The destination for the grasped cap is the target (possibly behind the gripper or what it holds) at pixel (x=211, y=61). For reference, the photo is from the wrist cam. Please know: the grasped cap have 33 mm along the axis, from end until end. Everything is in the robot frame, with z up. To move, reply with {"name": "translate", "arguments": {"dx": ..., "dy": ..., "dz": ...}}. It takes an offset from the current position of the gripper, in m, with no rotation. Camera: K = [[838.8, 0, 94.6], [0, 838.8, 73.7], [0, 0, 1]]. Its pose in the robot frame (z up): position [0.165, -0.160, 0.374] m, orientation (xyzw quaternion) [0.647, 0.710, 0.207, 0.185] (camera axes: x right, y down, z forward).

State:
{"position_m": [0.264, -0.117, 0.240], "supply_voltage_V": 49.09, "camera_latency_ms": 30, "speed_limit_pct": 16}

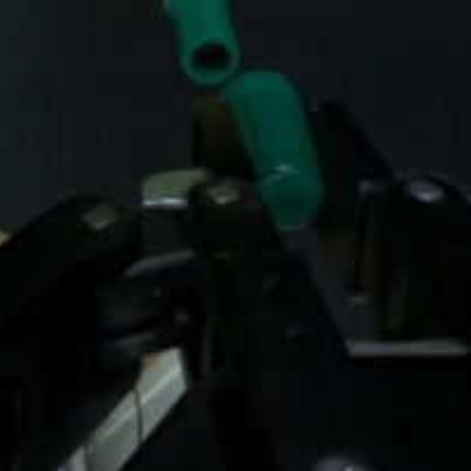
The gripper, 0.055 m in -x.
{"name": "translate", "arguments": {"dx": -0.055, "dy": 0.000, "dz": 0.000}}
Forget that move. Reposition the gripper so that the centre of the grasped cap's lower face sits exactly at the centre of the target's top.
{"name": "translate", "arguments": {"dx": 0.000, "dy": -0.007, "dz": -0.017}}
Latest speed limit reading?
16%
